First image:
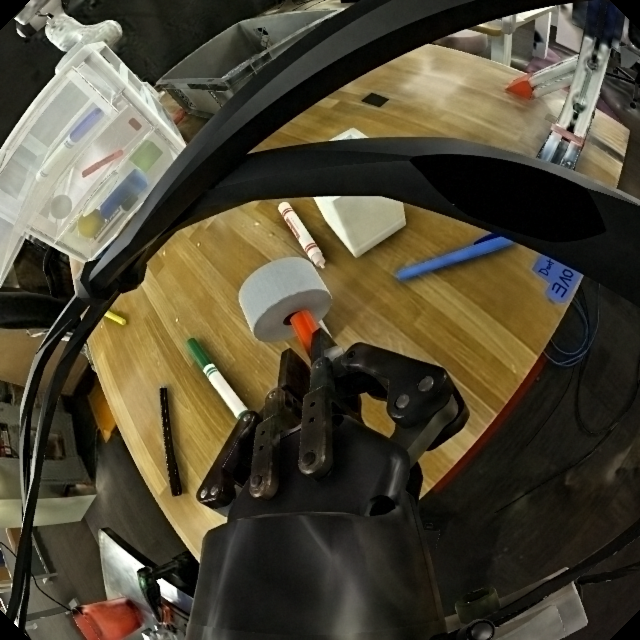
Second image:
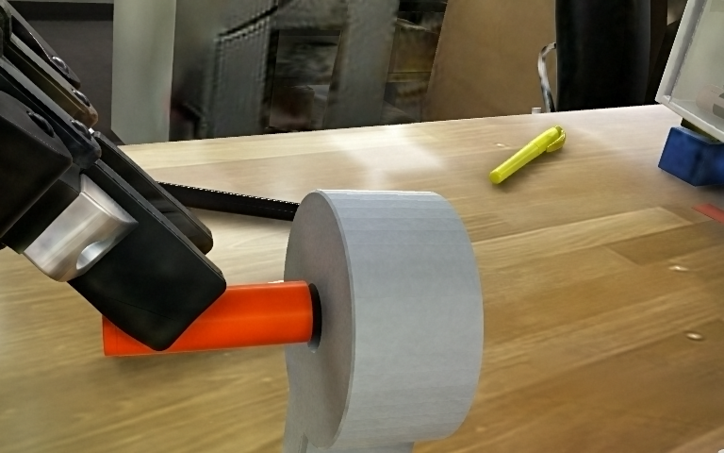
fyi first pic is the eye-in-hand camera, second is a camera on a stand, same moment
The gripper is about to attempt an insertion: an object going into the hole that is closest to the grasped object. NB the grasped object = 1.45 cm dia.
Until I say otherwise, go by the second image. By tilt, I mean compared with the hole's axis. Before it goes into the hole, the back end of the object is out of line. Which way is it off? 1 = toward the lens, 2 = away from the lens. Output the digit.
2
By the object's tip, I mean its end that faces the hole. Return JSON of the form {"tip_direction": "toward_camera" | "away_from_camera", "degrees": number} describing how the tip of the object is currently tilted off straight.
{"tip_direction": "toward_camera", "degrees": 3}
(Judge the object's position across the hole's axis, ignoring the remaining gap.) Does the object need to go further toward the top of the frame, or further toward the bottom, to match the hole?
Further toward the bottom
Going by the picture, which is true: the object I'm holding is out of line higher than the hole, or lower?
higher
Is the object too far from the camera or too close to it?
Too close to the camera, by 7.8 mm.
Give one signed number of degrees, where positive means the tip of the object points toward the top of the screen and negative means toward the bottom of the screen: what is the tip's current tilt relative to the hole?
2
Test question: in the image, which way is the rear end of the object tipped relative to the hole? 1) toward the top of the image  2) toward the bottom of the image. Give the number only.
2
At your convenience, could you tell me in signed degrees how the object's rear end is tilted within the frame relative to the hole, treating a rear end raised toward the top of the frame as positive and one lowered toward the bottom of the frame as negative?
-2°
